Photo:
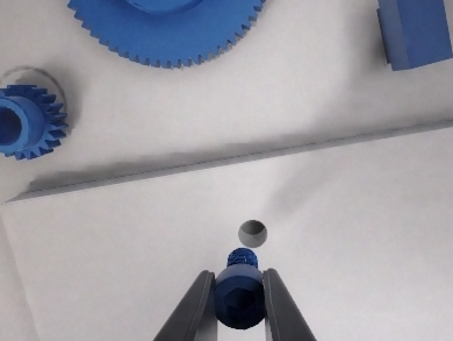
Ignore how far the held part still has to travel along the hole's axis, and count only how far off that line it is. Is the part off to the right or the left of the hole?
It's off to the left.
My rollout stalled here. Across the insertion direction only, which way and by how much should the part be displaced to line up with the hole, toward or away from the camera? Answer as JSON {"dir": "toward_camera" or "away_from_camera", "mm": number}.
{"dir": "toward_camera", "mm": 2}
